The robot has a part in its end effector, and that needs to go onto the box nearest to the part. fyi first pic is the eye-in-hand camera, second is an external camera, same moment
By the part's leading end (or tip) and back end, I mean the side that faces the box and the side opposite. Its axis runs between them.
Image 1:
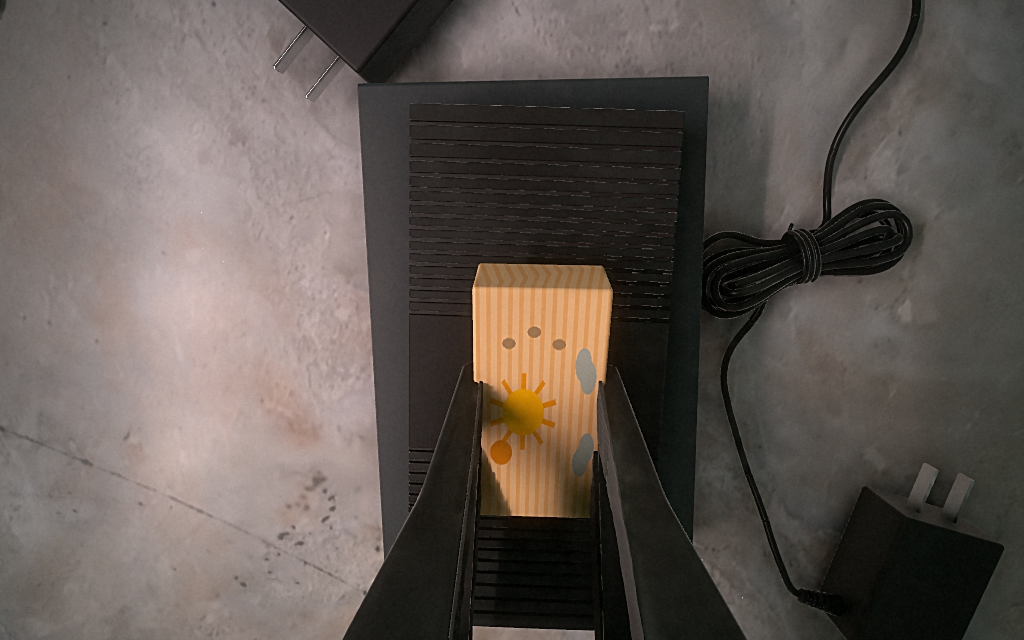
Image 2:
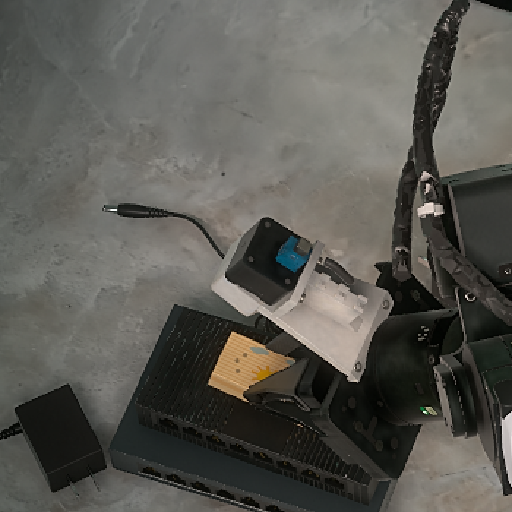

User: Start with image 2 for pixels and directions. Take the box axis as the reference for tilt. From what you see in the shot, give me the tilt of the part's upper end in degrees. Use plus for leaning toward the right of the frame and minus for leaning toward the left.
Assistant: 11.8°

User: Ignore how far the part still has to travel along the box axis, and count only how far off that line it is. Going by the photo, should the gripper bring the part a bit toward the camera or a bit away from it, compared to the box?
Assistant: A bit toward the camera, 2.3 mm.

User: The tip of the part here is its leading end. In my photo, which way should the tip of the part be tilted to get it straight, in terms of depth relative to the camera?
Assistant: Toward the camera

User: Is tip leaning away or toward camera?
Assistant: away

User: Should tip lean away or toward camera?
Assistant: toward

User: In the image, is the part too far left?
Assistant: Yes

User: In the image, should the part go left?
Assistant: No
